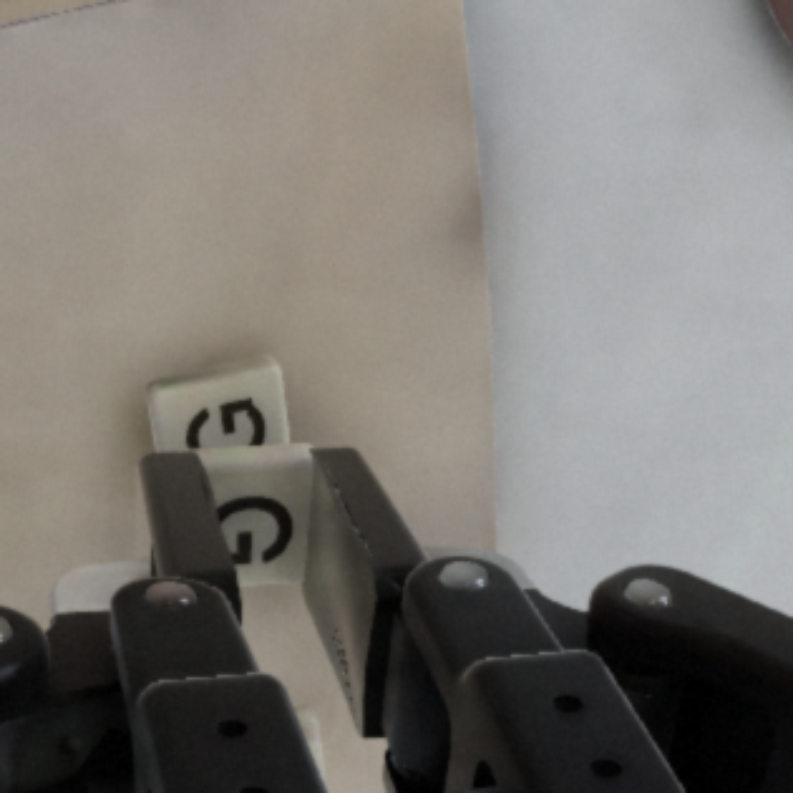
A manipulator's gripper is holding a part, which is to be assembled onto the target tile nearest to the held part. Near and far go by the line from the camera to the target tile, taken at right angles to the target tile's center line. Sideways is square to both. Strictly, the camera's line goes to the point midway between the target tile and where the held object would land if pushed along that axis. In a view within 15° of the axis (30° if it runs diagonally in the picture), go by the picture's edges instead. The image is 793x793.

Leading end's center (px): (241, 508)
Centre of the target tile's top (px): (224, 438)
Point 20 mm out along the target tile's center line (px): (260, 510)
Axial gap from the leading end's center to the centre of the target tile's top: 14.7 mm
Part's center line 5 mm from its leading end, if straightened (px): (251, 527)
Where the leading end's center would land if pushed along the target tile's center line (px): (216, 455)
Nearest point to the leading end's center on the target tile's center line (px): (250, 489)
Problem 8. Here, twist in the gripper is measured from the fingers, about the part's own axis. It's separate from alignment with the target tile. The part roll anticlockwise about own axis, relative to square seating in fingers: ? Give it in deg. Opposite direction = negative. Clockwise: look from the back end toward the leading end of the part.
1
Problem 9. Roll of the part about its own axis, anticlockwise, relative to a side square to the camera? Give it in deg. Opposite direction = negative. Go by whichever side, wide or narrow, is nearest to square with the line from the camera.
-16
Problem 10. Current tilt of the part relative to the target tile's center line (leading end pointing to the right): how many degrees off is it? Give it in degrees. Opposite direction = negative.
5
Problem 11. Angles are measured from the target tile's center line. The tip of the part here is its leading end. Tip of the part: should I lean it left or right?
Left.
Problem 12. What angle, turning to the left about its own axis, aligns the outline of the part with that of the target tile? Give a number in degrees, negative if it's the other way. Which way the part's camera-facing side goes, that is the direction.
8
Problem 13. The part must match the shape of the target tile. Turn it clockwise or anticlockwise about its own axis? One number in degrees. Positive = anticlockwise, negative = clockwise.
8
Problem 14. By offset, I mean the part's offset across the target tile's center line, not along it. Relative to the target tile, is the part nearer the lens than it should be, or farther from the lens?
Farther
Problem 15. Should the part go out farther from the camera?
No
